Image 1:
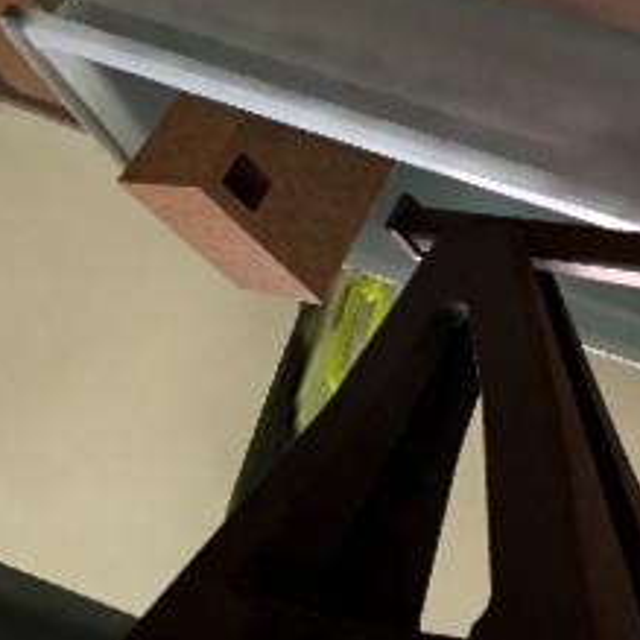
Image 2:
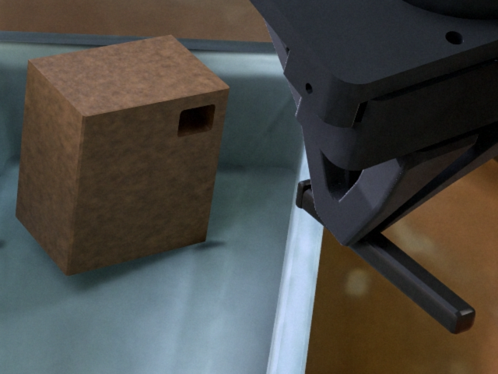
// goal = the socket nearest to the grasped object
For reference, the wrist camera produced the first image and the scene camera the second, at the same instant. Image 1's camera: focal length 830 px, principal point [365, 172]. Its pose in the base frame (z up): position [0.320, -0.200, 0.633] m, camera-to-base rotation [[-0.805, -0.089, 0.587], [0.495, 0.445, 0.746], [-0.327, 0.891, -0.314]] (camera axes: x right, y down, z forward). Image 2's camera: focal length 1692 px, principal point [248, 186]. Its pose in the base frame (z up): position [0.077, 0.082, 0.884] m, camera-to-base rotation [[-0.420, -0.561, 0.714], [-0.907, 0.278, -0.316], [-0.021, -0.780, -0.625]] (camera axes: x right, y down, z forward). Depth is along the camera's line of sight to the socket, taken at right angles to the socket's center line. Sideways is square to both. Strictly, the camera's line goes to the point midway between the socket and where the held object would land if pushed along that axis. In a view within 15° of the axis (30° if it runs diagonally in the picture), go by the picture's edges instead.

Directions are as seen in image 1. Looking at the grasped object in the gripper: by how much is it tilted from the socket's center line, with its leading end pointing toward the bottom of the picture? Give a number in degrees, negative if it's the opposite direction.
-2
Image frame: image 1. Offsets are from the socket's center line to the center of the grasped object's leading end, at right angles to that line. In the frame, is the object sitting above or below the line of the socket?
Below
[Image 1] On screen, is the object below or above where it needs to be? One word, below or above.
below
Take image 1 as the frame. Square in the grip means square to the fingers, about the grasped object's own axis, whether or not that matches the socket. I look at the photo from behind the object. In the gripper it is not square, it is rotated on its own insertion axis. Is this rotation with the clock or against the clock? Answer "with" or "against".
with
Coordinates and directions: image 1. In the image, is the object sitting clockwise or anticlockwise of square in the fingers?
clockwise
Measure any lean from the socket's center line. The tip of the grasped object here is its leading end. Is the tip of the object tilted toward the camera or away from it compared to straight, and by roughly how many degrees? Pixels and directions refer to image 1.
Away from the camera, 2°
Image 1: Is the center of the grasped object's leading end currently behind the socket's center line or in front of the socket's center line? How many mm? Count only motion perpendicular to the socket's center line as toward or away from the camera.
in front, 6.9 mm
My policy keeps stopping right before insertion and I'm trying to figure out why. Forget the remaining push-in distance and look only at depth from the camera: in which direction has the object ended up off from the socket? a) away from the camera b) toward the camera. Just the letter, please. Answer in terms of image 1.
b
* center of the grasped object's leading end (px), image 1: [405, 226]
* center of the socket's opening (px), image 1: [247, 182]
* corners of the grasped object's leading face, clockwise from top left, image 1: [399, 190], [430, 225], [411, 260], [379, 227]
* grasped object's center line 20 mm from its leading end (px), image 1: [495, 238]
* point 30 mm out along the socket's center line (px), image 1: [338, 187]
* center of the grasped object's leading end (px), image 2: [311, 188]
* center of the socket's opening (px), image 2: [196, 120]
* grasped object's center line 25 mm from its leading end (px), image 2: [366, 233]
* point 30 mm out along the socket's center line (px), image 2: [250, 172]
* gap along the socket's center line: 54.8 mm
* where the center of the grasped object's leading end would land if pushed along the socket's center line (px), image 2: [206, 92]
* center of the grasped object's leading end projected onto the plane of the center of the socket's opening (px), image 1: [221, 208]
